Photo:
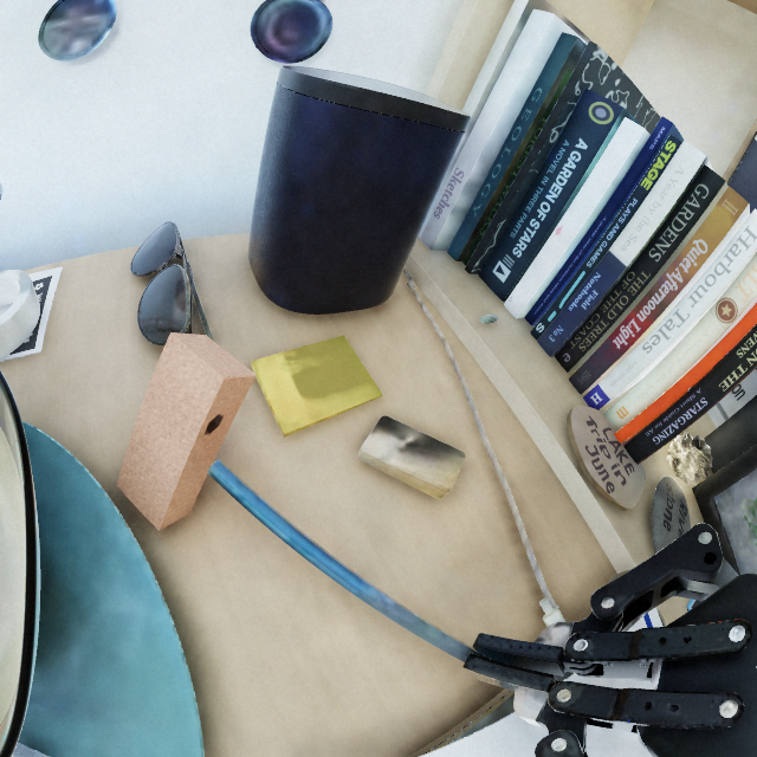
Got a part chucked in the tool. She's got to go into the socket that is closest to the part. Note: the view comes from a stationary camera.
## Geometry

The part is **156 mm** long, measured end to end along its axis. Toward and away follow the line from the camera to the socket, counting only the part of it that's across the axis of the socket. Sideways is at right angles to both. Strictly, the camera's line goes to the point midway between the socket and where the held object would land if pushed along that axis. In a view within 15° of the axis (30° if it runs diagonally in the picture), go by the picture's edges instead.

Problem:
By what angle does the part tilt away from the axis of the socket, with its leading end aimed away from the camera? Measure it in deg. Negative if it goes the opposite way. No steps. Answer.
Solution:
-6
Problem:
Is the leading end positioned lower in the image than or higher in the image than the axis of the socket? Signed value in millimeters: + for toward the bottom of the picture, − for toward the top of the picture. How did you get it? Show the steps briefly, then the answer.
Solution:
Leading end at [213, 465], socket at [214, 424]
Gap along the axis ≈ 9.1 mm
Pushed straight in, it lands at [197, 450]
Its miss has a component of 30.8 px toward the bottom of the picture
Scale that way ≈ 2.52 px/mm
Offset = 30.8 / 2.52 = 12.2 mm
=> +12.2
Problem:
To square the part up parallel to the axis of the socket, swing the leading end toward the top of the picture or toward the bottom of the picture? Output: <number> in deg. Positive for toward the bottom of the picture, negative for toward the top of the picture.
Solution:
+3
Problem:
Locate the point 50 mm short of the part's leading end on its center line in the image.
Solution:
[313, 552]
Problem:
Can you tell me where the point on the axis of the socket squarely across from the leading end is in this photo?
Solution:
[230, 438]
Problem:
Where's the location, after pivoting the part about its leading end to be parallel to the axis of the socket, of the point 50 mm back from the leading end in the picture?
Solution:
[318, 548]
